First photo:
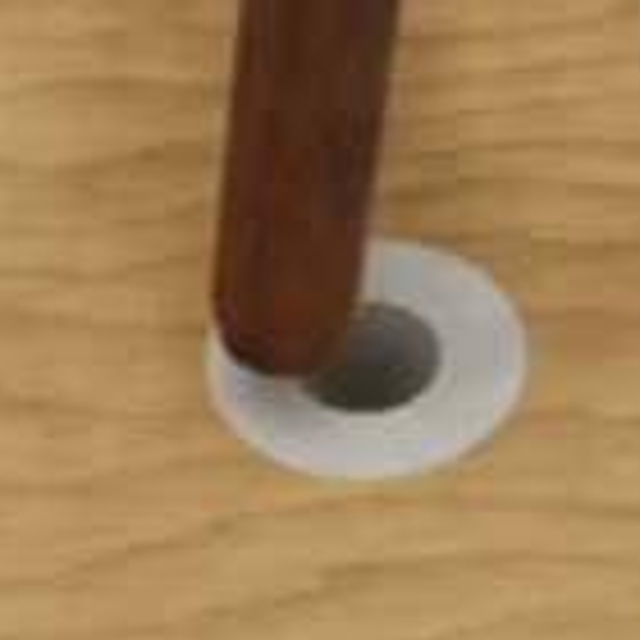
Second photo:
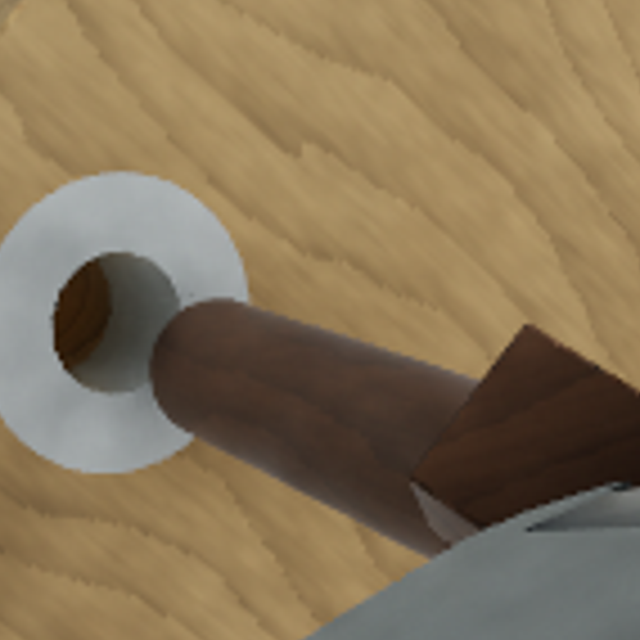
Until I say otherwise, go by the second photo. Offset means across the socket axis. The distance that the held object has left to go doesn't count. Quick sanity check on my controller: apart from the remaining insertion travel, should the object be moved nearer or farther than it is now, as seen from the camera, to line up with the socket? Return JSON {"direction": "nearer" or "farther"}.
{"direction": "nearer"}
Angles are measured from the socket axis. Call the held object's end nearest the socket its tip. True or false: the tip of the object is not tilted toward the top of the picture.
False
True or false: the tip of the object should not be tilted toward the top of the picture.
True
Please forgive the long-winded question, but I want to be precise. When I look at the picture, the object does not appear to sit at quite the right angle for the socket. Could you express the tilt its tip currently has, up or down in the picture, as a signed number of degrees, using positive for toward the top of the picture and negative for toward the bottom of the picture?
+3°
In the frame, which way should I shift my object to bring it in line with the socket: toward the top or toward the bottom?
top
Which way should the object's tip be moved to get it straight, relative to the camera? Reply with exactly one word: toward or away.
toward
